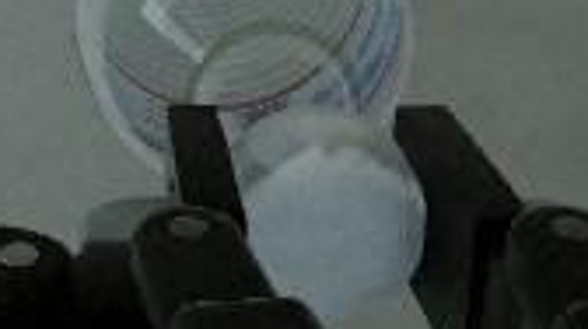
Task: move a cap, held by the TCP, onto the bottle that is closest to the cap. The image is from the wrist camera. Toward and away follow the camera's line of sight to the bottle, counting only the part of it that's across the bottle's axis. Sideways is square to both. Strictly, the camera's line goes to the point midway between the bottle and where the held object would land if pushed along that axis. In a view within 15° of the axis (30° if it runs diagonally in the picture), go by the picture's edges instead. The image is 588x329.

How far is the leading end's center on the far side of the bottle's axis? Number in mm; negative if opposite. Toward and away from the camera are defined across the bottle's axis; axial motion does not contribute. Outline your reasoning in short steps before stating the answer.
Leading end at (309, 197), bottle at (281, 132)
Gap along the axis ≈ 9.3 mm
Pushed straight on, it lands at (298, 170)
Its miss has a component of 41.6 px to the far side
Scale that way ≈ 6.2 px/mm
Offset = 41.6 / 6.2 = 6.7 mm
So: +6.7
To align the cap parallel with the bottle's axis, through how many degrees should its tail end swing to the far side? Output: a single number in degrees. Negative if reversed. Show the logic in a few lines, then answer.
If it were straight, the cap would be seen about 28° from end-on
It's seen about 29° from end-on
Its tail end leans 29 - 28 = 1° to the far side, so its leading end points to the near side
So: -1
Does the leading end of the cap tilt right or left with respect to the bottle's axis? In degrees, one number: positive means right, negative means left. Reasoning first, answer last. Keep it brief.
Leading end at (309, 197)
10 mm back along its center line: (323, 232)
If it were straight, that would be at (322, 231)
The difference has a component of 0.9 px right
At about 7.65 px/mm, that's 0.9 / 7.65 = 0.1 mm
Its tail end leans asin(0.1 / 10) = 1° that way, so its leading end points left
So: -1
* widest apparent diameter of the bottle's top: 156 px
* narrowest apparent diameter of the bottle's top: 139 px
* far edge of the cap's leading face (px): (340, 279)
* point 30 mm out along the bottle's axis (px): (317, 227)
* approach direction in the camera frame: [0.03, -0.32, 0.95]
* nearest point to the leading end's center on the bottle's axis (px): (291, 157)
